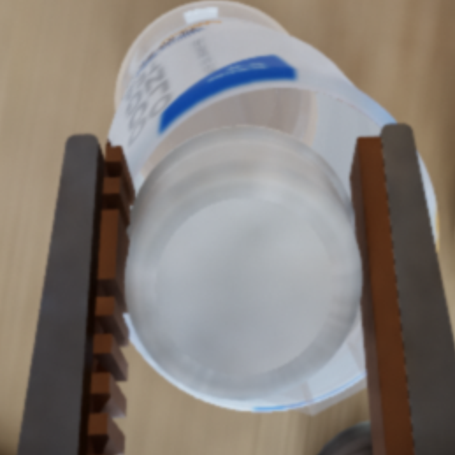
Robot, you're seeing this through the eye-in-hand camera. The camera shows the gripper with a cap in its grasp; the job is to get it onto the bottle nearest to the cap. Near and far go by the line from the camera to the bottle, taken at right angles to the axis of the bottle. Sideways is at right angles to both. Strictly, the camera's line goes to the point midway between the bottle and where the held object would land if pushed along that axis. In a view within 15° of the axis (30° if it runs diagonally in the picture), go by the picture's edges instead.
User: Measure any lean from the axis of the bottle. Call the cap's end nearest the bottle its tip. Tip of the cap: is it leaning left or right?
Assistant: Right.

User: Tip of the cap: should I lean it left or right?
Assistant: Left.

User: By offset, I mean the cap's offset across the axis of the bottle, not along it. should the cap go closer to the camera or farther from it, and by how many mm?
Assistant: farther from the camera, 16.1 mm

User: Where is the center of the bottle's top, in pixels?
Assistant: (309, 325)

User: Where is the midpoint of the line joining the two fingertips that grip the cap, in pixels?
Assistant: (241, 159)

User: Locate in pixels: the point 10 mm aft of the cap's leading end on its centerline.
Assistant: (243, 265)

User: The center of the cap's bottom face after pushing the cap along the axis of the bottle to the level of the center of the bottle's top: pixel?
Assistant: (239, 229)
